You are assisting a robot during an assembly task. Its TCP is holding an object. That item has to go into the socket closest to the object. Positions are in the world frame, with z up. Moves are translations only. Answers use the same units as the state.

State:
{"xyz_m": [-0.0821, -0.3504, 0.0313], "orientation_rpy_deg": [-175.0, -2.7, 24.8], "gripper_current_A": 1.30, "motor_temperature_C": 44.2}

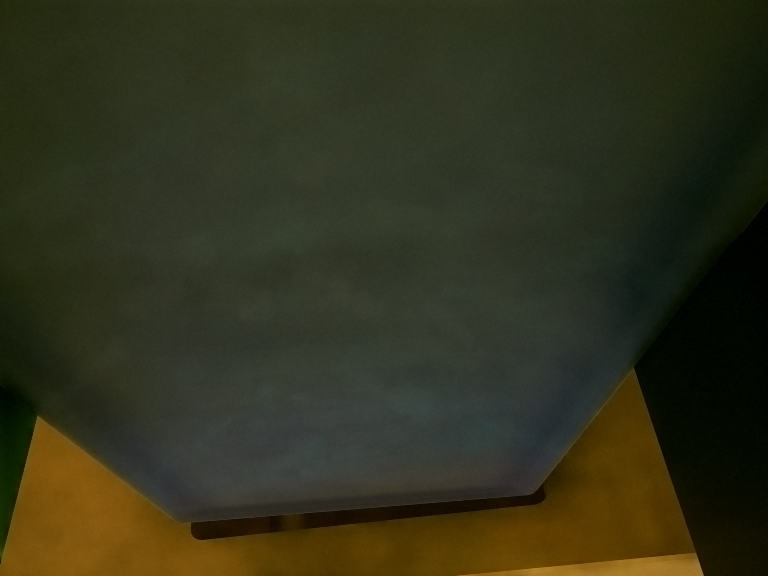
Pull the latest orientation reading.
[-175.0, -2.7, 24.8]

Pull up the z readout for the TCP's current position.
0.0313
